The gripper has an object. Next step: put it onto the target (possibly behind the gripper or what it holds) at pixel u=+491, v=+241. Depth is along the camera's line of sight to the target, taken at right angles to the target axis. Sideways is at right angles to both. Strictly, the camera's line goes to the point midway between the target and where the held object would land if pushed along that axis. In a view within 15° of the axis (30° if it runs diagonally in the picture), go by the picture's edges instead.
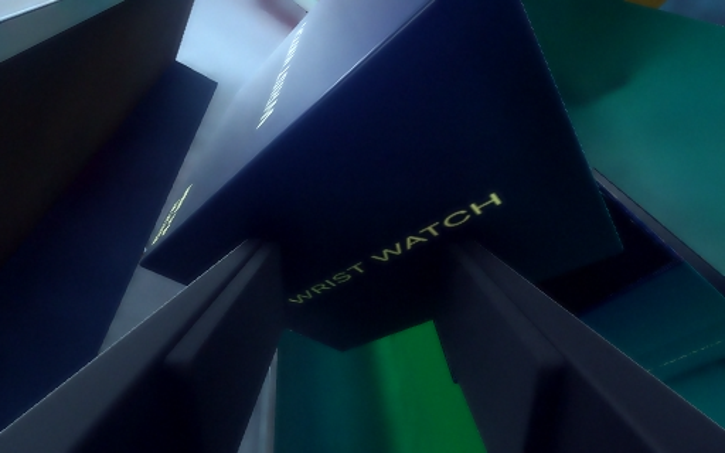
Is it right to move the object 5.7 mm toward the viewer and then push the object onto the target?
Not yet. Tilt the object's rear end 13.4 deg toward the bottom of the picture and 3.1 deg away from the viewer, pivoting on its leading end. Twist it 7.2 deg anticlockwise, as seen from its rear end. Then make that move, and slide it straight on.

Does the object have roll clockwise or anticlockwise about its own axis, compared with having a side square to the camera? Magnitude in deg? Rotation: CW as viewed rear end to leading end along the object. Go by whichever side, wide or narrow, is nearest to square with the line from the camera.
Clockwise, 22.1 deg

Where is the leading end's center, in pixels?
[429, 208]

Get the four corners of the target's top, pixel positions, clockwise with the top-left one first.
[402, 232], [525, 114], [688, 261], [452, 385]

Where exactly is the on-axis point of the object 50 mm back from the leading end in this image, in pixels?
[344, 121]

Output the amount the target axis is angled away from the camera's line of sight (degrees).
39.4 deg

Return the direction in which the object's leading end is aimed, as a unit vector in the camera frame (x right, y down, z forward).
[0.65, 0.51, 0.56]

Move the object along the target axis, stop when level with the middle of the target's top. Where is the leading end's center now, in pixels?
[482, 236]

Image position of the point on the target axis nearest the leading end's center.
[437, 213]

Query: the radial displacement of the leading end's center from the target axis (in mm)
5.8 mm
